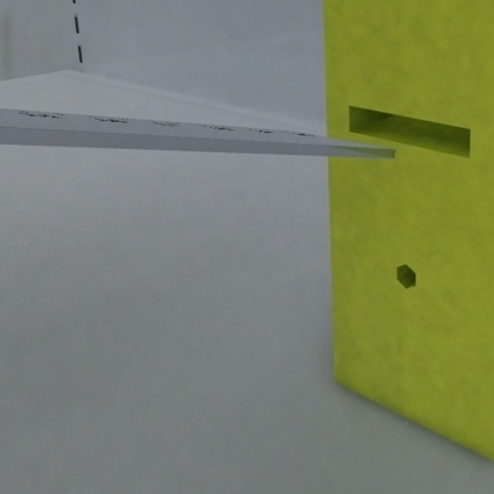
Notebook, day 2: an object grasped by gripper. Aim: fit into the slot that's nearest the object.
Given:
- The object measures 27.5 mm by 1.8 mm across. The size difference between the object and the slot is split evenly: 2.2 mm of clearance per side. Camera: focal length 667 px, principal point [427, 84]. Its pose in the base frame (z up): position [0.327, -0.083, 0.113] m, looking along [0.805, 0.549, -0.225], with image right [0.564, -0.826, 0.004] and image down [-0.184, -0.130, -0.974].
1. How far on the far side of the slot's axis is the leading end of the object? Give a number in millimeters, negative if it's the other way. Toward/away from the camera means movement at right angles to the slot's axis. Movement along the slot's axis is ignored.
4
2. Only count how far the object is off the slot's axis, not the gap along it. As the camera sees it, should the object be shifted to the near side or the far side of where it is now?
the near side
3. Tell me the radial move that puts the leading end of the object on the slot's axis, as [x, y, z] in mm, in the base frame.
[0.0, -4.3, -0.3]
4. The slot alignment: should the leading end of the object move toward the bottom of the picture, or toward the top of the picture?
down
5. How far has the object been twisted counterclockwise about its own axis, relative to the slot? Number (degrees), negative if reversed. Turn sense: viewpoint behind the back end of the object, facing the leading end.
3
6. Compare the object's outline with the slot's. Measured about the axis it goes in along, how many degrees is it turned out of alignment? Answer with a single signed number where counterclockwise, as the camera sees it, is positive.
+3 degrees
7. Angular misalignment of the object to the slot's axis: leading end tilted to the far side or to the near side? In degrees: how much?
6 degrees to the far side
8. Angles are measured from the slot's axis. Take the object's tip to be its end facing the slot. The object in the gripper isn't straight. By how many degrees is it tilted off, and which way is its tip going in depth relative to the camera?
6°, tip away from the camera
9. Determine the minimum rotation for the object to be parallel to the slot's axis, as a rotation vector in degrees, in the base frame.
[0, -17, 2]
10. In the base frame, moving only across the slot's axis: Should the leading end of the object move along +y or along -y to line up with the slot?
-y
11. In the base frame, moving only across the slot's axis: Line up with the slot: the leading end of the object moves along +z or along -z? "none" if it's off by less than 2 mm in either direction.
none
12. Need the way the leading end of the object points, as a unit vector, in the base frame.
[0.96, -0.03, -0.29]
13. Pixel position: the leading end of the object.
[341, 144]
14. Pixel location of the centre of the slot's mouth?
[405, 130]
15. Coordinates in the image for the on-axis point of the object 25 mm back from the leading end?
[242, 138]
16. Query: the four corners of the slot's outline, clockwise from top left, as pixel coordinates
[348, 105], [470, 129], [469, 158], [349, 131]
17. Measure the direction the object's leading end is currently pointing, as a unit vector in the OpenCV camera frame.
[0.56, 0.11, 0.82]
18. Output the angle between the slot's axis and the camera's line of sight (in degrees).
39
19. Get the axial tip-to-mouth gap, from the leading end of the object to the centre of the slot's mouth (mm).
16
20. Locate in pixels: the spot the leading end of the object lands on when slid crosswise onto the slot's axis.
[358, 149]
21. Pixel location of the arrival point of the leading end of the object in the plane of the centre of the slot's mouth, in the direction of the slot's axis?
[389, 125]
